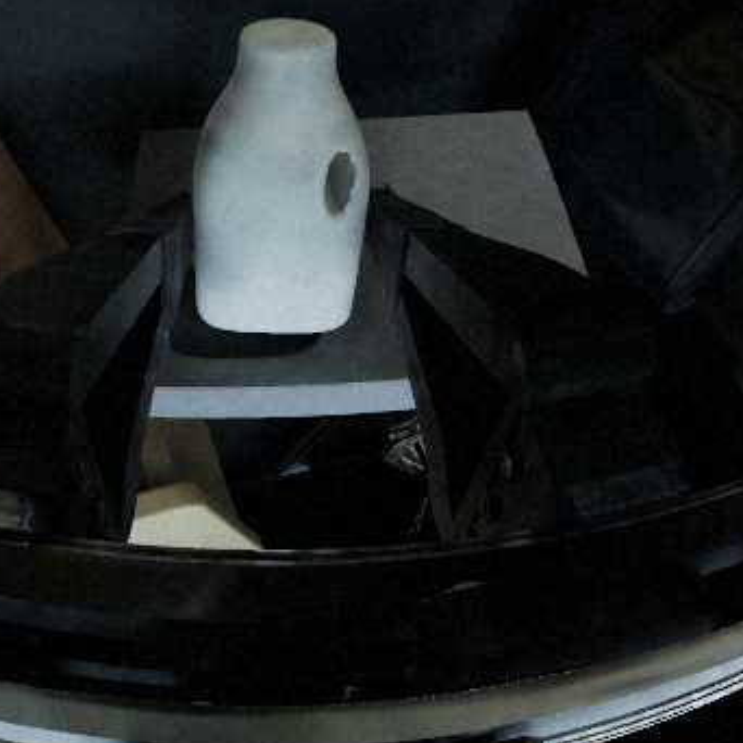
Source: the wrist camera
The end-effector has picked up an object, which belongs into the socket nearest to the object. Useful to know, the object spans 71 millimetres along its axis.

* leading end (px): (273,294)
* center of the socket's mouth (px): (241,300)
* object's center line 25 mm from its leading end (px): (278,217)
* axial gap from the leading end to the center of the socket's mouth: 4.8 mm
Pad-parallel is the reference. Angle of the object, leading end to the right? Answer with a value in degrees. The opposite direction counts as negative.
-2
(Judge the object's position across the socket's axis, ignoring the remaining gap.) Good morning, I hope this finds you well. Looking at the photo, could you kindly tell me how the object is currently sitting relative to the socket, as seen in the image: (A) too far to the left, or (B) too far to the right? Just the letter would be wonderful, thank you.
B
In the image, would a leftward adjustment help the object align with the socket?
Yes
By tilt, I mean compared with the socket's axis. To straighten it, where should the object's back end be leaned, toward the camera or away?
It should be leaned toward the camera.
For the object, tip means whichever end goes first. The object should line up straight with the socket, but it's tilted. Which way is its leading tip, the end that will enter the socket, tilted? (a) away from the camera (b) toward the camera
b
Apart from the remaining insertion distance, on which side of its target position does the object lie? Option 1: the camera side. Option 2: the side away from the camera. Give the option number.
1
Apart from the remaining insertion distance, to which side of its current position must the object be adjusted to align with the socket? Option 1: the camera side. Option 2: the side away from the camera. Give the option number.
2
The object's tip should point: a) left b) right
b
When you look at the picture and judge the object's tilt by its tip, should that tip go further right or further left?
The tip should go further right.
